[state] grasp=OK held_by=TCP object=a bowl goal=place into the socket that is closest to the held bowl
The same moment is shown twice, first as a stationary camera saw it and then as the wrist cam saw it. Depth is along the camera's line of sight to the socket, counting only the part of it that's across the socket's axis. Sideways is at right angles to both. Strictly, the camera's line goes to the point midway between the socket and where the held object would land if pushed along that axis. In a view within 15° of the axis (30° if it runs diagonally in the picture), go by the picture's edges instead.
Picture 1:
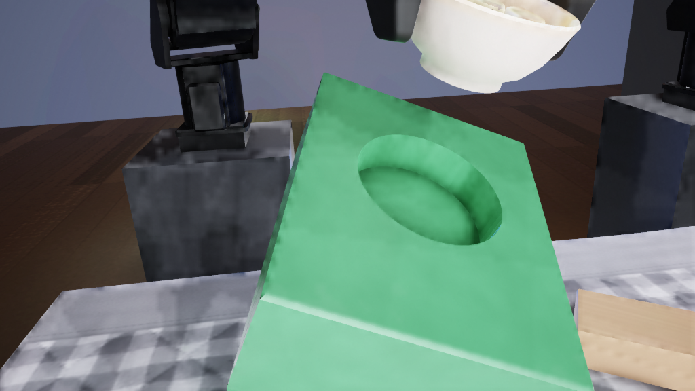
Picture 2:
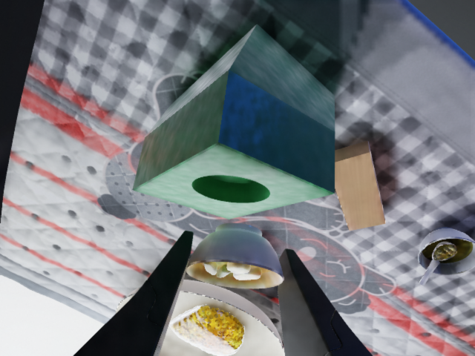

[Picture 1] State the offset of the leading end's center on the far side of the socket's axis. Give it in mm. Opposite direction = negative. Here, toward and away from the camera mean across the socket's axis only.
14

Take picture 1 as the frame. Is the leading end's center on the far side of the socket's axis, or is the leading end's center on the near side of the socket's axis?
Far side

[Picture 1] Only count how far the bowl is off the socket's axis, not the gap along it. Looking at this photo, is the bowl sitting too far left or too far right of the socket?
It's sitting too far left.

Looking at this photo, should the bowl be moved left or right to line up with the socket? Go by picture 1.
It should be moved right.

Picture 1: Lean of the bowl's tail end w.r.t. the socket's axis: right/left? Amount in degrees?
Left, 7°

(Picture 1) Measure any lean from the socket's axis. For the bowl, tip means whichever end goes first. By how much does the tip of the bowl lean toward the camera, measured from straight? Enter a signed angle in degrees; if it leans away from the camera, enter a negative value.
5°

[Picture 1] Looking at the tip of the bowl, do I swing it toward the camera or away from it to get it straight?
Away
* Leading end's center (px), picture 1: (459, 73)
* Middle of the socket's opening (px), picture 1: (431, 184)
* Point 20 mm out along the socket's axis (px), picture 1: (467, 124)
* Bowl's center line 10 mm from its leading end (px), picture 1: (475, 35)
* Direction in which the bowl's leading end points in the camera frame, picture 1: [-0.26, 0.80, 0.55]
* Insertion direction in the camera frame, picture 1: [-0.32, 0.70, 0.64]
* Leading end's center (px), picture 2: (238, 232)
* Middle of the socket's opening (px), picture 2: (230, 190)
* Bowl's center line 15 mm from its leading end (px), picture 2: (235, 264)
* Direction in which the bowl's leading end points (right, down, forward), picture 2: [0.10, -0.86, 0.50]
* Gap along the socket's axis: 25 mm
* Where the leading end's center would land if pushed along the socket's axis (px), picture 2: (244, 182)
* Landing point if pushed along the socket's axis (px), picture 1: (419, 147)

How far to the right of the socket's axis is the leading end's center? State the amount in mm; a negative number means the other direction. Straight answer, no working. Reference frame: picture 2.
6
